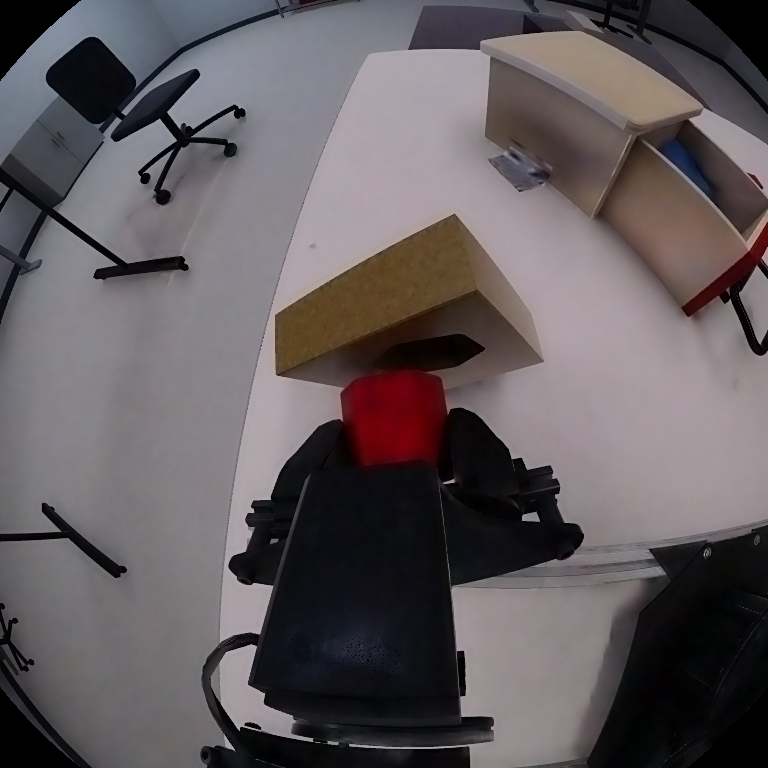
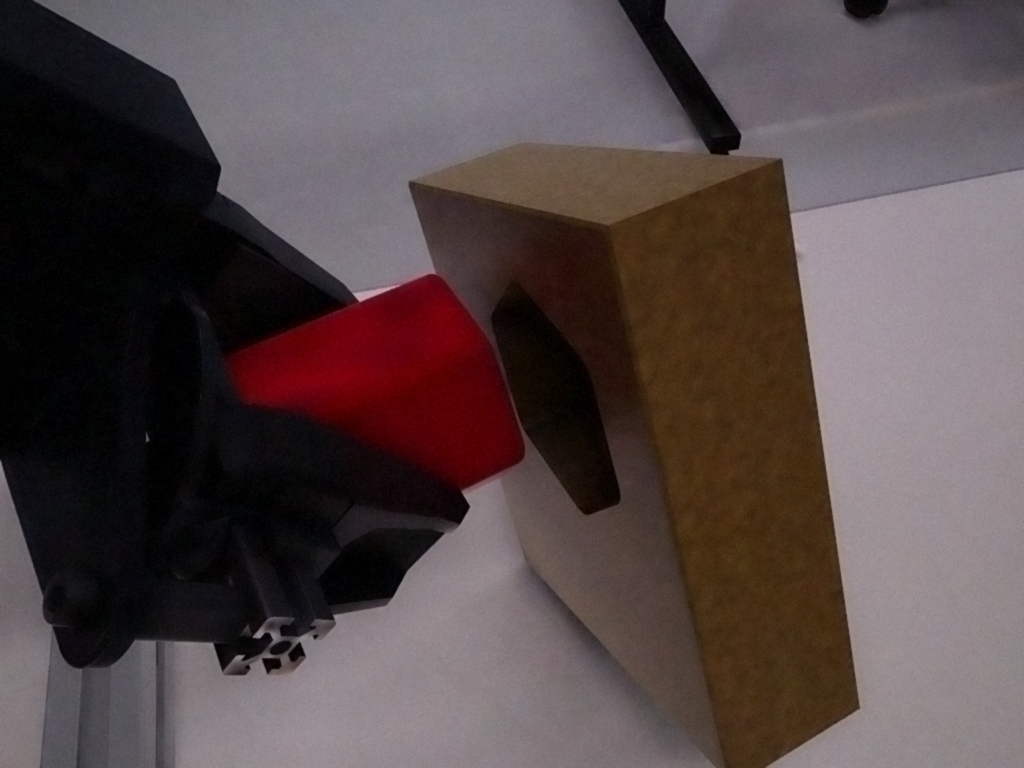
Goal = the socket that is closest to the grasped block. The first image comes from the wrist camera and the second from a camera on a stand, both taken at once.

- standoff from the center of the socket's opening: 6.5 mm
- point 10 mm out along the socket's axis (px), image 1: (433, 381)
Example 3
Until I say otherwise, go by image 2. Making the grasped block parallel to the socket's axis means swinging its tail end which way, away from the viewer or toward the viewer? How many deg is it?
toward, 1 degree
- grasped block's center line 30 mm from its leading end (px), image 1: (400, 456)
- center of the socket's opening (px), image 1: (429, 357)
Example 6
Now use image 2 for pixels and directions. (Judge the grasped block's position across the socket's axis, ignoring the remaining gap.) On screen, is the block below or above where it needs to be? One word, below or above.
above
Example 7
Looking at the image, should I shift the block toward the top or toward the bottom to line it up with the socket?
Shift it toward the bottom of the image.
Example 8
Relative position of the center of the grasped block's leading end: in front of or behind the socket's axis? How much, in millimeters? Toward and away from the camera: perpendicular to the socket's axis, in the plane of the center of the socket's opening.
behind, 15.1 mm
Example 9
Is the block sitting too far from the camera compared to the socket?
Yes
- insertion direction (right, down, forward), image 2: [0.88, -0.38, 0.28]
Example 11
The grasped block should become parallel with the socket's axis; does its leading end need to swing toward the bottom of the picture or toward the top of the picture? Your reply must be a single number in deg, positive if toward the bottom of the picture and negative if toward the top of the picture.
+1
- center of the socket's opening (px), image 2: (550, 402)
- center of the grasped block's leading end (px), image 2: (476, 374)
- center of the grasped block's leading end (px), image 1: (390, 383)
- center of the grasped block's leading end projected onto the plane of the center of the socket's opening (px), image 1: (388, 368)
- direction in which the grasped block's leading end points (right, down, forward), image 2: [0.88, -0.40, 0.26]
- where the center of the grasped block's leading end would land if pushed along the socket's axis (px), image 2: (506, 361)
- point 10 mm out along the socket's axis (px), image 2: (500, 424)
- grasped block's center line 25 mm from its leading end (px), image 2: (355, 427)
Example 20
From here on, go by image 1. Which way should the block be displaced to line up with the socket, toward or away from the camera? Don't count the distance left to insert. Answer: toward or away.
toward
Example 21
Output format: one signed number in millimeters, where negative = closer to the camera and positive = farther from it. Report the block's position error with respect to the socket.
6.3
